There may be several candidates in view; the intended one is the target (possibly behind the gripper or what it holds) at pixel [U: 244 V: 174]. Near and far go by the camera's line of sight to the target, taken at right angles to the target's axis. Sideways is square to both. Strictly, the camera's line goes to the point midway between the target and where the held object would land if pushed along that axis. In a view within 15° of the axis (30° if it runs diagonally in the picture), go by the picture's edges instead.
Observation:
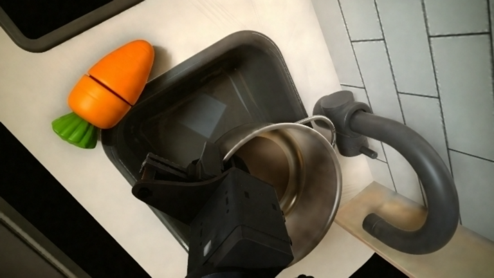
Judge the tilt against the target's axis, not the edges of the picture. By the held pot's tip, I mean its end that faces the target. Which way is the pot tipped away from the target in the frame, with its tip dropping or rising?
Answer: dropping
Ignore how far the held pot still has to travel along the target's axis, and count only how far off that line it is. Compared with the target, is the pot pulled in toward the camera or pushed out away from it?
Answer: Pulled in
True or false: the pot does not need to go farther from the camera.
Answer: False
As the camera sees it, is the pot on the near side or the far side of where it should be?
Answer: the near side
